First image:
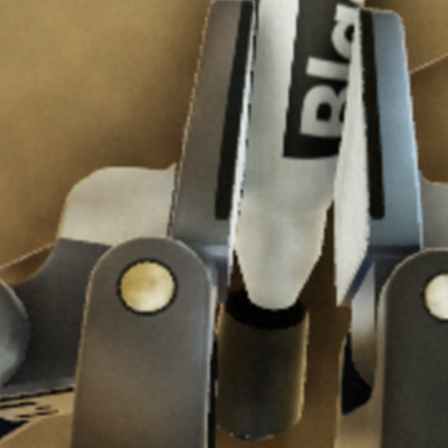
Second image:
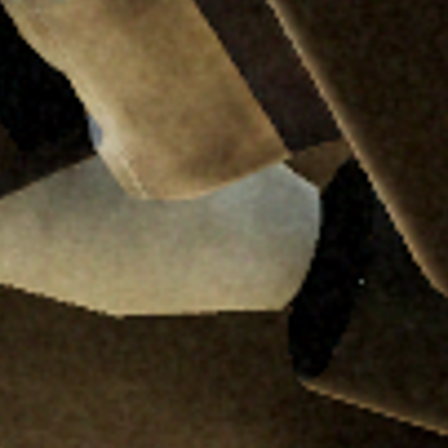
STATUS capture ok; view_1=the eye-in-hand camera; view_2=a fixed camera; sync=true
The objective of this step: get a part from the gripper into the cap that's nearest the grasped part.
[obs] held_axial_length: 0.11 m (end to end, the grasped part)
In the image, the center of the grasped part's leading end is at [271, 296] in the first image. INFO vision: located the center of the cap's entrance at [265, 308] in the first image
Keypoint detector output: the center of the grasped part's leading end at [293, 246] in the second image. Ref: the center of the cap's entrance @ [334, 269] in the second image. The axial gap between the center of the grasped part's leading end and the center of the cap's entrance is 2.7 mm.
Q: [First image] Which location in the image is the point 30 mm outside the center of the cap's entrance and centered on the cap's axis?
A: [286, 144]
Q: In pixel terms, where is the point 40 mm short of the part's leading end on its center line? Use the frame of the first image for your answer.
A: [297, 68]
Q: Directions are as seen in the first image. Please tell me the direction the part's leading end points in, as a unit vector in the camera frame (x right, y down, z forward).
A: [-0.10, 0.97, 0.22]
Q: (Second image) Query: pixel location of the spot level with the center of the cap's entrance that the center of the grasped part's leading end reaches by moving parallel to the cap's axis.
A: [334, 256]
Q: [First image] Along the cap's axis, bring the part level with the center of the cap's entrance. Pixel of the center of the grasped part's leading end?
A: [270, 310]
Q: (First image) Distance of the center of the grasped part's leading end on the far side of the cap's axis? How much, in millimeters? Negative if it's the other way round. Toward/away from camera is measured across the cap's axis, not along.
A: -0.3
